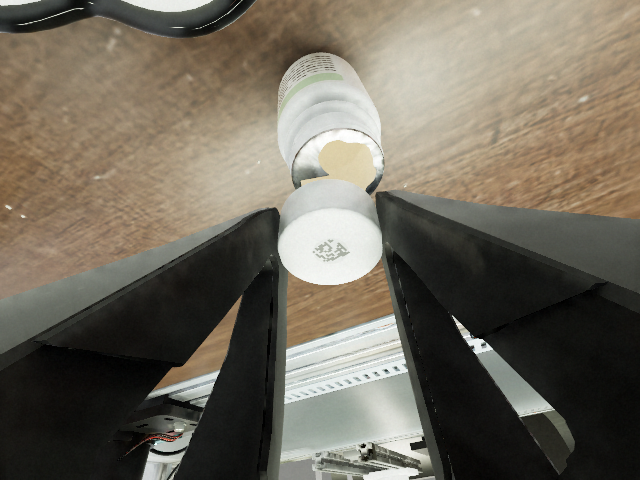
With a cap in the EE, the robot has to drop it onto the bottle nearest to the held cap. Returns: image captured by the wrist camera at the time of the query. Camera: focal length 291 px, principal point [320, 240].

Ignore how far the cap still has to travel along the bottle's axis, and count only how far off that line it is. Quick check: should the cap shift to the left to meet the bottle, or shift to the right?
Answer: It should shift to the right.

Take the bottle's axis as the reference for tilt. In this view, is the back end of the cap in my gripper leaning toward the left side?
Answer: Yes

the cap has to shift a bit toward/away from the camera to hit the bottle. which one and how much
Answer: toward, 12 mm

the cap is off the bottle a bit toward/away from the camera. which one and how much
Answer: away, 12 mm

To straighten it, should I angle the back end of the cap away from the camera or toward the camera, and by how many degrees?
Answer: Away from the camera, 5 degrees
